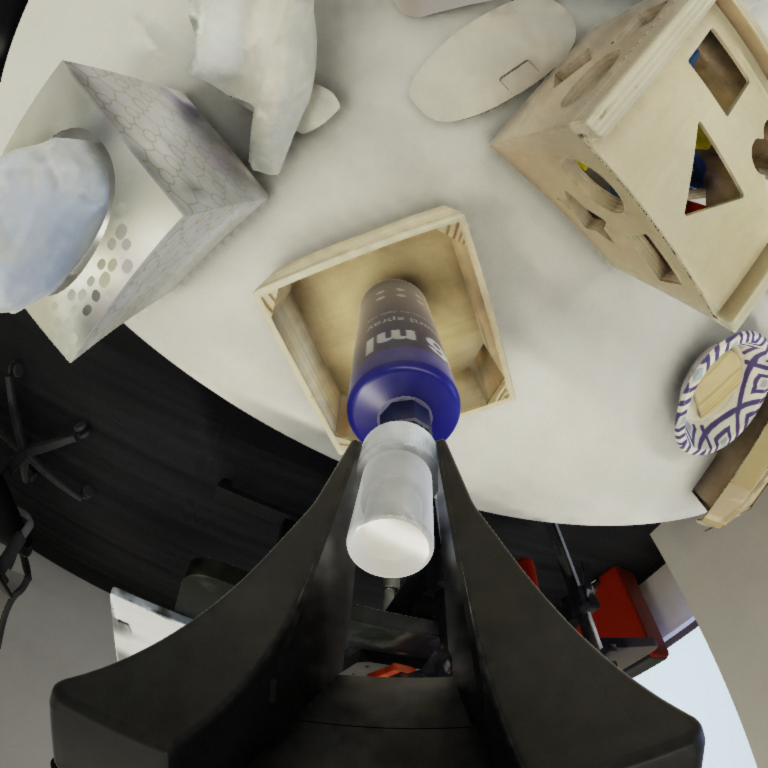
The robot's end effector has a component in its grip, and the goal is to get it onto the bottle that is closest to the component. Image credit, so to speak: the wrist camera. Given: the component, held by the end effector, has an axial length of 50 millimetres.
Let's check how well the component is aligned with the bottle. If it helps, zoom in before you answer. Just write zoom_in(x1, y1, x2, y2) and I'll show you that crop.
zoom_in(250, 320, 580, 650)
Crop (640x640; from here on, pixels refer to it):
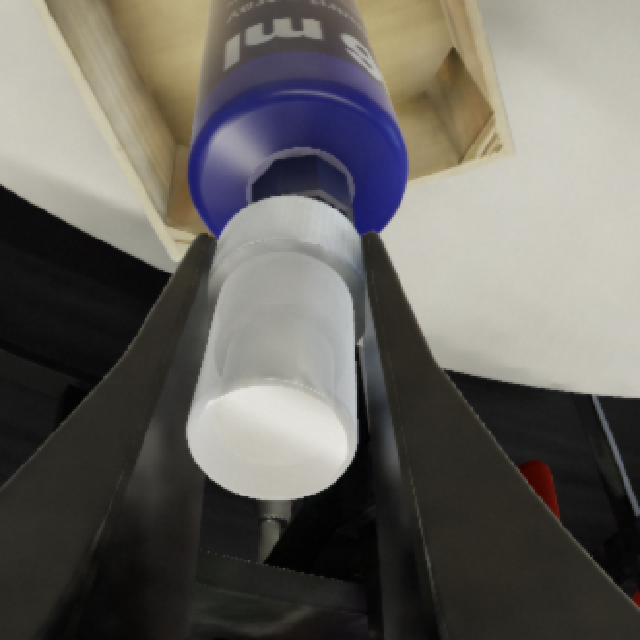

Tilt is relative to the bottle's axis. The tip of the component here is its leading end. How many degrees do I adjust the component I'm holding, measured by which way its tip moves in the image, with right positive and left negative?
-4°

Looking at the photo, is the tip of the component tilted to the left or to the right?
To the right.

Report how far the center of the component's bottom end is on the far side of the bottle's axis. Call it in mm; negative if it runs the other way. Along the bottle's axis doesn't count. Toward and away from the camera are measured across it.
-6.1

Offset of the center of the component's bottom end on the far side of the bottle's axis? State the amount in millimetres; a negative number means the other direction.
-6.1

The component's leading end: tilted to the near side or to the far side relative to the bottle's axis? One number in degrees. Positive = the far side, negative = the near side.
13

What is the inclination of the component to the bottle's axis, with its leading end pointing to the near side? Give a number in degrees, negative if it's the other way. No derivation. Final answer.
-13

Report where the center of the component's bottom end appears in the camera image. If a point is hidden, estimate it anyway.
x=289, y=265

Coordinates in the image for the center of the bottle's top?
x=304, y=233

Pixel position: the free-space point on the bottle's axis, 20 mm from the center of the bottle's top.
x=311, y=298

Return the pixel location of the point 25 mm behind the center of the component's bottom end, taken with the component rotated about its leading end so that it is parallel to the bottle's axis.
x=297, y=365

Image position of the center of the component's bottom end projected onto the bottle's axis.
x=310, y=288

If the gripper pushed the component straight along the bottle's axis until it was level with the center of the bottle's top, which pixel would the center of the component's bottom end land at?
x=285, y=210
